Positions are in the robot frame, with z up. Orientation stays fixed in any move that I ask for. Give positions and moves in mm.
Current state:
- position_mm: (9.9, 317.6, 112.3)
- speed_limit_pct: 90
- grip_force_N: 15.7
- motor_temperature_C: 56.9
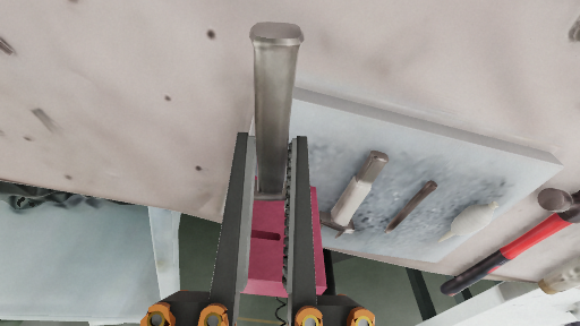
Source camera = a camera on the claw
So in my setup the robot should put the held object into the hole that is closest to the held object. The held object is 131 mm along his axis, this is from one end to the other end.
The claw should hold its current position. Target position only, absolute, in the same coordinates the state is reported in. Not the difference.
(9.9, 317.6, 112.3)
